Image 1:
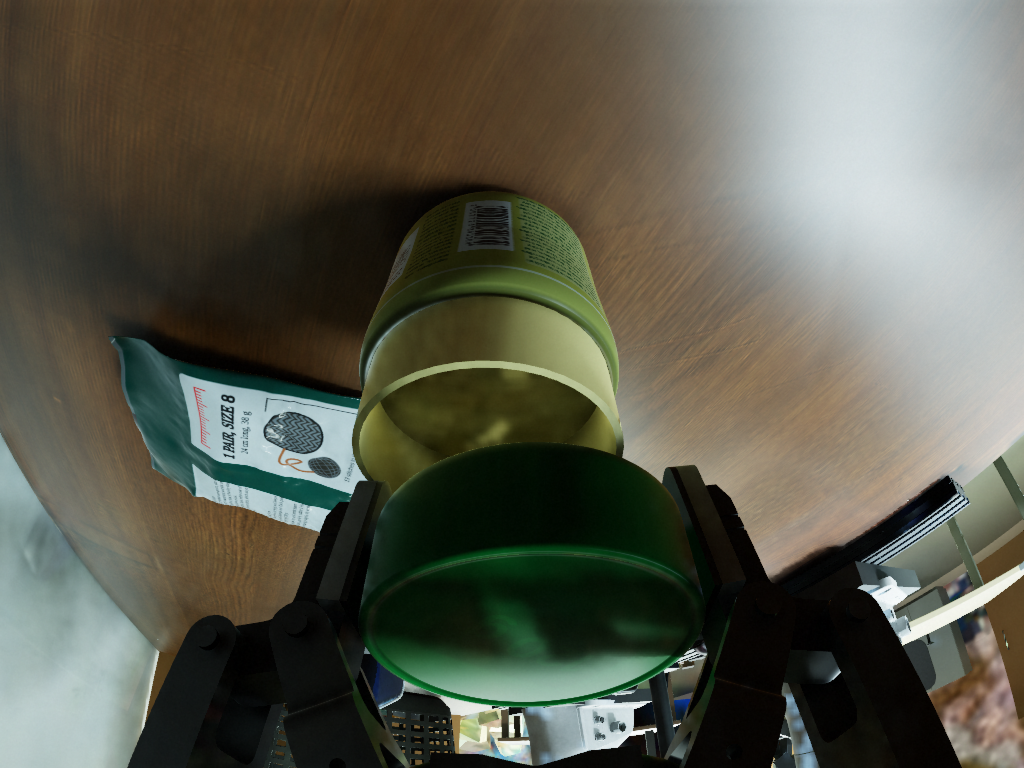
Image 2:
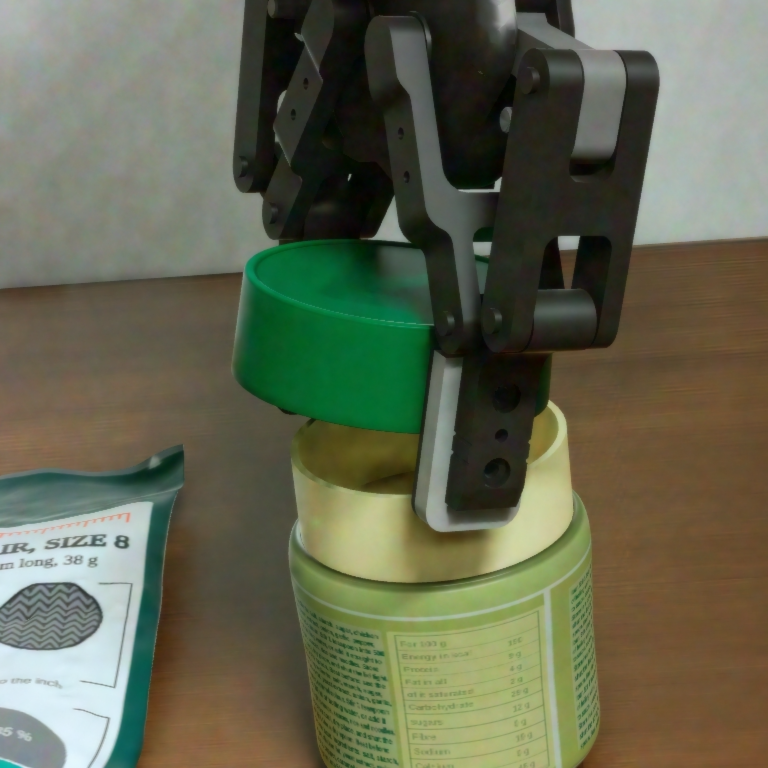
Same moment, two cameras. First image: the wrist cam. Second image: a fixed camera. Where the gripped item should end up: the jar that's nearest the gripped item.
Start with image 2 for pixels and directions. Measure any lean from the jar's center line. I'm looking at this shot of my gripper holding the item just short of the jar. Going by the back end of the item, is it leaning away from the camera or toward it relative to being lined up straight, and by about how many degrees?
Away from the camera, 6°
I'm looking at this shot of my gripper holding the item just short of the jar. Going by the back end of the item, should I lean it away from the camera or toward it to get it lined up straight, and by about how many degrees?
Toward the camera, 6°
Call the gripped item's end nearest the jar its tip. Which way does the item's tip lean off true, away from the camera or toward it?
Toward
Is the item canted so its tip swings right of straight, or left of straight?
Left
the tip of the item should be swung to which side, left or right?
right
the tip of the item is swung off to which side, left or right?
left
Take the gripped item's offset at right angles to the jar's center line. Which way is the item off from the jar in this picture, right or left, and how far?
Left, 6.9 mm
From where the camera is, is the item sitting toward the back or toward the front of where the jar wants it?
front
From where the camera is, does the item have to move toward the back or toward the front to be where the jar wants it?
back
